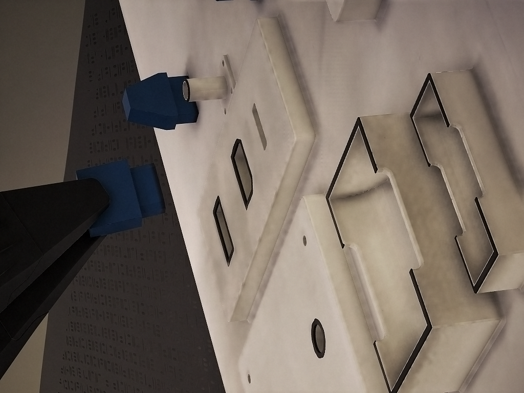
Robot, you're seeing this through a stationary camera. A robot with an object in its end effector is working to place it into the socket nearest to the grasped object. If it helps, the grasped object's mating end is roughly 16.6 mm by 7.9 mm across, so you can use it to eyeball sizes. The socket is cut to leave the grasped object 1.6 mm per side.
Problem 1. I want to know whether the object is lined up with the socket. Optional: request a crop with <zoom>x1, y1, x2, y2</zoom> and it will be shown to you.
<zoom>50, 70, 260, 280</zoom>
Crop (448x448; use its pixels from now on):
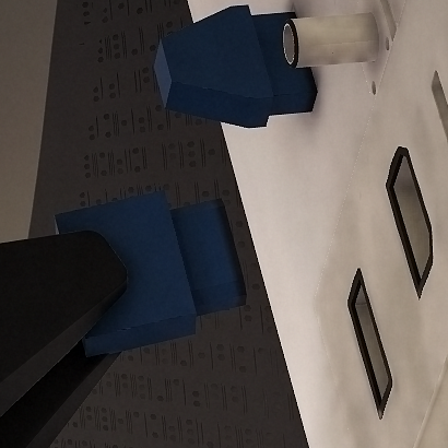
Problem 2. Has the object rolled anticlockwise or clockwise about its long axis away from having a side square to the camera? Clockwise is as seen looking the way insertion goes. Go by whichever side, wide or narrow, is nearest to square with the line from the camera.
anticlockwise
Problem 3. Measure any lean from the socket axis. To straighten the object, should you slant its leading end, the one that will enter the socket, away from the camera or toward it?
away
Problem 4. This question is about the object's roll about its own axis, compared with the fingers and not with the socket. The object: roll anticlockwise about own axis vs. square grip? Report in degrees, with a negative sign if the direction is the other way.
-14.8
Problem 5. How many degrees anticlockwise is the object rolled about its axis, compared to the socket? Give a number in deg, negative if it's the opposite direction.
-14.9
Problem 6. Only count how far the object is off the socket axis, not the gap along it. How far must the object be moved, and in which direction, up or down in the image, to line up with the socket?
2.5 mm up
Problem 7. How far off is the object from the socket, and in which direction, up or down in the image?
2.5 mm down
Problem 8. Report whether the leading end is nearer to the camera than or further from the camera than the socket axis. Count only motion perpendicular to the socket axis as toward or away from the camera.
further
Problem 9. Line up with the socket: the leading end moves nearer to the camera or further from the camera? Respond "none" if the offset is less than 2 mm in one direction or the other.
nearer
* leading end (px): x=233, y=249
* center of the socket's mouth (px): x=410, y=215
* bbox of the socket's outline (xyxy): [389, 144, 433, 287]
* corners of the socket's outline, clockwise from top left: x=402, y=144, x=433, y=245, x=418, y=287, x=389, y=187
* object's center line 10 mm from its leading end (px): x=172, y=263
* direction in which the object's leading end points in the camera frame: [0.96, -0.23, 0.15]
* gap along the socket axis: 29.1 mm
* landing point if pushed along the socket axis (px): x=407, y=232
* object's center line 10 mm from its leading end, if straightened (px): x=172, y=255
